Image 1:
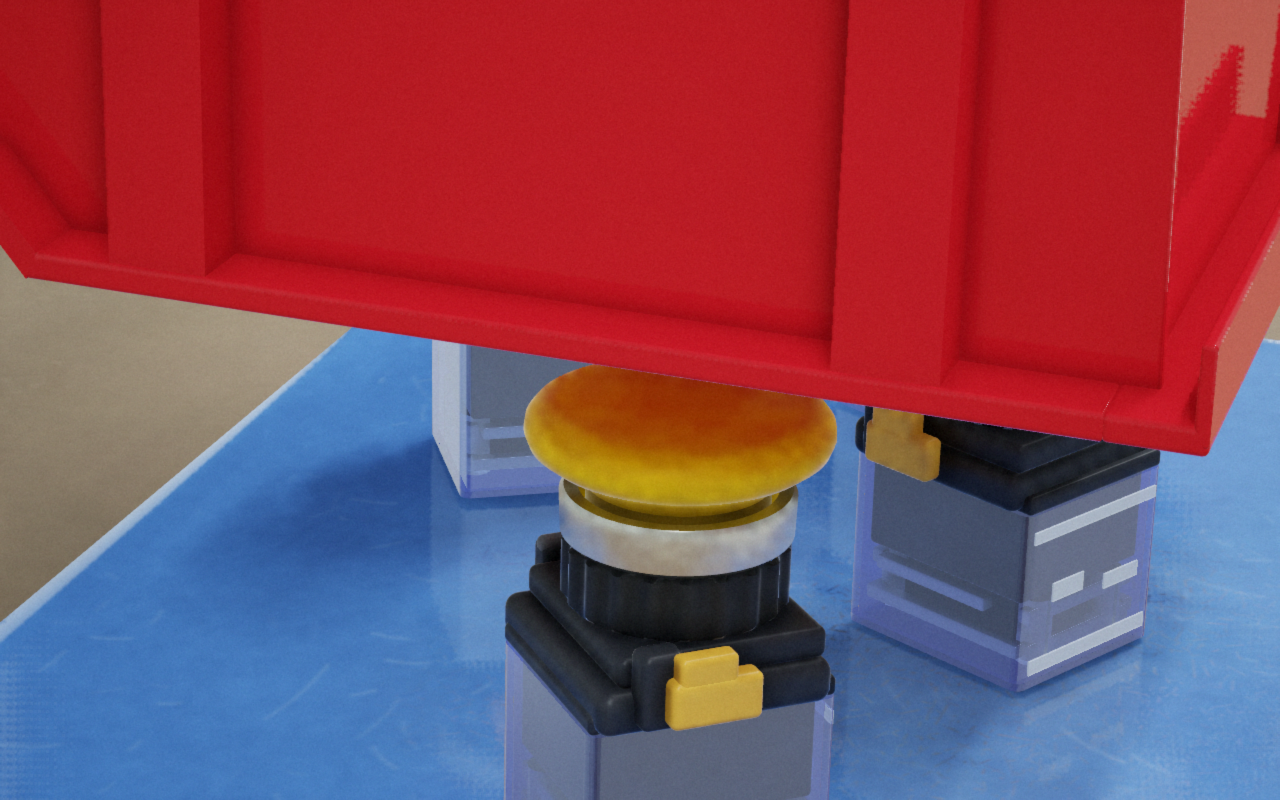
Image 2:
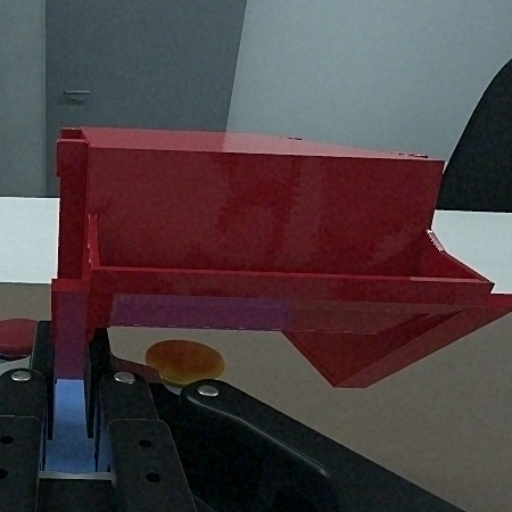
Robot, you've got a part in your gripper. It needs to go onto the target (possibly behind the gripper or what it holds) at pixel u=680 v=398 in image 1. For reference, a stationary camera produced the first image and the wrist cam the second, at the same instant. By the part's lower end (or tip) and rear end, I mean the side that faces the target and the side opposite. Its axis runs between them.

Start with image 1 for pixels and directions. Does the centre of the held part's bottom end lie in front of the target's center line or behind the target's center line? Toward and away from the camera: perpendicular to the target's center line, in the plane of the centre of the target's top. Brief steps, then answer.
Image 1: lower end at (728, 210), target at (680, 398)
Image 2: lower end at (171, 309), target at (185, 353)
Let g be the gap along the axis, d the offset away from image 1's camera, and s the offset to the right in image 1
s ≈ 5.3 mm
In image 1 it looks 23.9 mm out along the axis: 0.93 g + 0.37 d = 23.9
In image 2 it looks -9.8 mm across the axis (right is positive): -0.84 d - 0.55 s = -9.8
Solving: g = 22.4 mm, d = 8.2 mm
=> behind

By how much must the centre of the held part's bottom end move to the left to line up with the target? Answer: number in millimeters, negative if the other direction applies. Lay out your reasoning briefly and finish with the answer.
Lower end at (728, 210), target at (680, 398)
Gap along the axis ≈ 22.5 mm
Pushed straight on, it lands at (722, 376)
Its miss has a component of 41.6 px to the right
Scale that way ≈ 7.81 px/mm
Offset = 41.6 / 7.81 = 5.3 mm
=> 5.3

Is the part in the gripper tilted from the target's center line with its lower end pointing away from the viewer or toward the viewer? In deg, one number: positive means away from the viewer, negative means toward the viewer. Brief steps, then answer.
Lower end at (728, 210)
20 mm back along its center line: (734, 59)
If it were straight, that would be at (733, 58)
The difference has a component of 0.8 px toward the viewer
At about 2.22 px/mm, that's 0.8 / 2.22 = 0.4 mm
Its rear end leans asin(0.4 / 20) = 1° that way, so its lower end points away from the viewer
=> 1

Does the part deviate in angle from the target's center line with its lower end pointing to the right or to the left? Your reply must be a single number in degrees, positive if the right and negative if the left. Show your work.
Lower end at (728, 210)
20 mm back along its center line: (734, 59)
If it were straight, that would be at (733, 58)
The difference has a component of 0.4 px to the right
At about 8.03 px/mm, that's 0.4 / 8.03 = 0.0 mm
Its rear end leans asin(0.0 / 20) = 0° that way
=> 0
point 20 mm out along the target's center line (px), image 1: (685, 249)
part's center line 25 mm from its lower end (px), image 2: (179, 258)
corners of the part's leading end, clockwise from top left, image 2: (58, 262), (239, 268), (366, 390), (52, 380)
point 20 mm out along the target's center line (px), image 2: (191, 316)
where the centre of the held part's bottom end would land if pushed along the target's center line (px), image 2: (166, 350)
